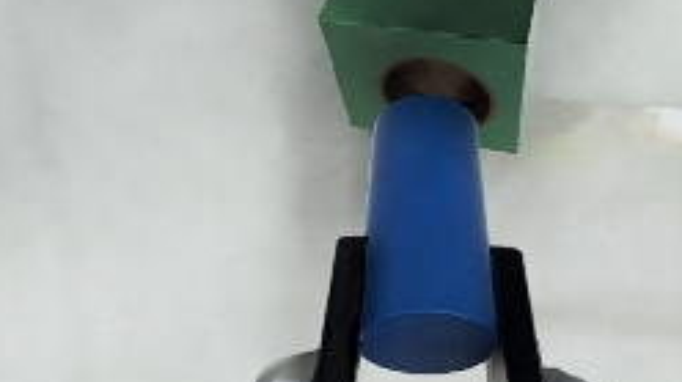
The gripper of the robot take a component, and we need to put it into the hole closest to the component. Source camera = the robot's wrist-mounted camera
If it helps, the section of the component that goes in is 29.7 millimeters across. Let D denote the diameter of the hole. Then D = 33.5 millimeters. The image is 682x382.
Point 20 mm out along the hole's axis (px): (419, 152)
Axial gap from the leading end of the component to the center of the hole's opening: 15 mm

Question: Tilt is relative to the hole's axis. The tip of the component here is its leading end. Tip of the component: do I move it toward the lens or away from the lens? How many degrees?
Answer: Toward the lens, 12°

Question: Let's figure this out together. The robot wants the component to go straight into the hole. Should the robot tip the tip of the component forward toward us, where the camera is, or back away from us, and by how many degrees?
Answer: Forward toward us, 12 degrees.
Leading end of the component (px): (425, 131)
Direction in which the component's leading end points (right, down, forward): [0.05, -0.66, 0.75]
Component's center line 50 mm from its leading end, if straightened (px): (374, 305)
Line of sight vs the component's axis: 46°

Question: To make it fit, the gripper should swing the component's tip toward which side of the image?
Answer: Right

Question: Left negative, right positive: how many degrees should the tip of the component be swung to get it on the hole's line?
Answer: 12°
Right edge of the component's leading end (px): (476, 139)

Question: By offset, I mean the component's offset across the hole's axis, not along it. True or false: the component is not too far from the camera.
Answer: True
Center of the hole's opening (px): (435, 98)
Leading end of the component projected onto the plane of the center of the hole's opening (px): (437, 91)
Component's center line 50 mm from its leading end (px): (426, 298)
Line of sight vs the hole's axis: 54°
